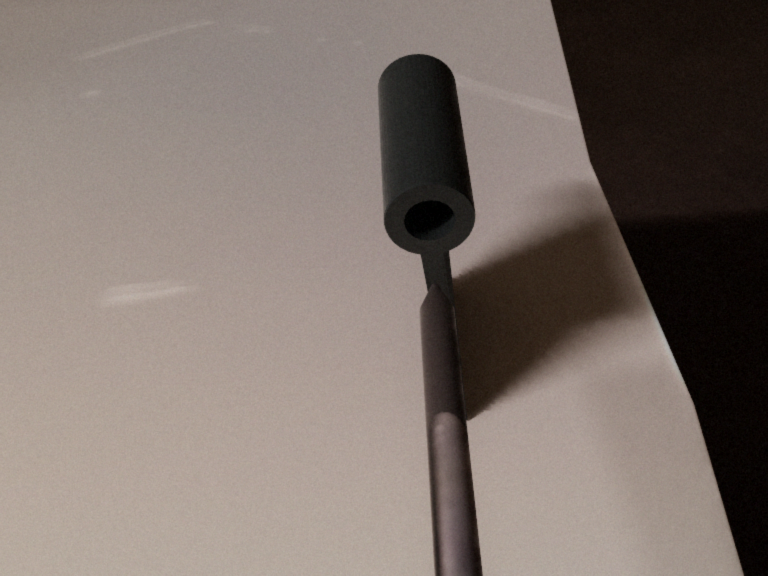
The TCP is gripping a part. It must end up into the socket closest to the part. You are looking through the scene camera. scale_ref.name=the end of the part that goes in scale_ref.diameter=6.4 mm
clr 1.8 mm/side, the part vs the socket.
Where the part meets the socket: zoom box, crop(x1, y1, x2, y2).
crop(250, 80, 570, 400)
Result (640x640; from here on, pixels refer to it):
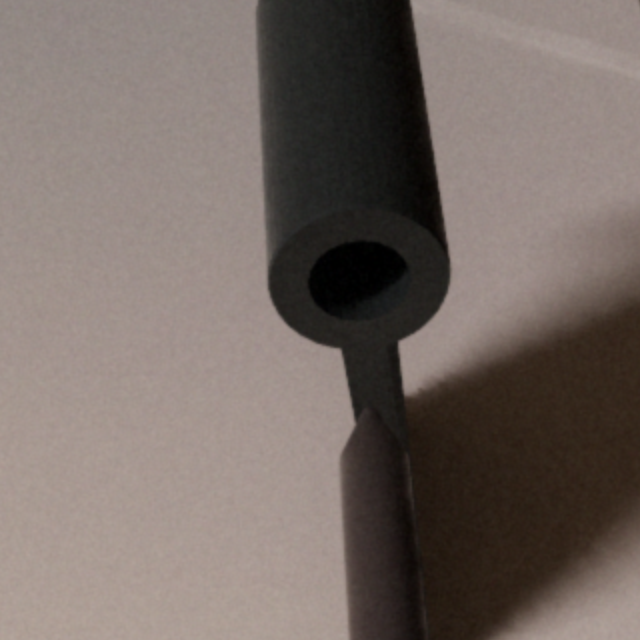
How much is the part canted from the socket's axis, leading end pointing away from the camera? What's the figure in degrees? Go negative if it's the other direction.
8
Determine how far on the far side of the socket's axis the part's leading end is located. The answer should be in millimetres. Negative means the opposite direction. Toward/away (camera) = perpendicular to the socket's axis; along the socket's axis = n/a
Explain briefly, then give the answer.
Leading end at [369, 413], socket at [359, 281]
Gap along the axis ≈ 14.9 mm
Pushed straight in, it lands at [360, 313]
Its miss has a component of 32.0 px away from the camera
Scale that way ≈ 7.71 px/mm
Offset = 32.0 / 7.71 = 4.2 mm
Answer: 4.2
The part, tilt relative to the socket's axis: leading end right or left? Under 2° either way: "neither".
neither
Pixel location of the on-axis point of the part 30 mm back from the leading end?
[386, 618]
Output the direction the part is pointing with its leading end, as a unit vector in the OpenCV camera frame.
[-0.01, -0.57, 0.82]
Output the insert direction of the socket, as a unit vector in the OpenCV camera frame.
[-0.03, -0.68, 0.73]
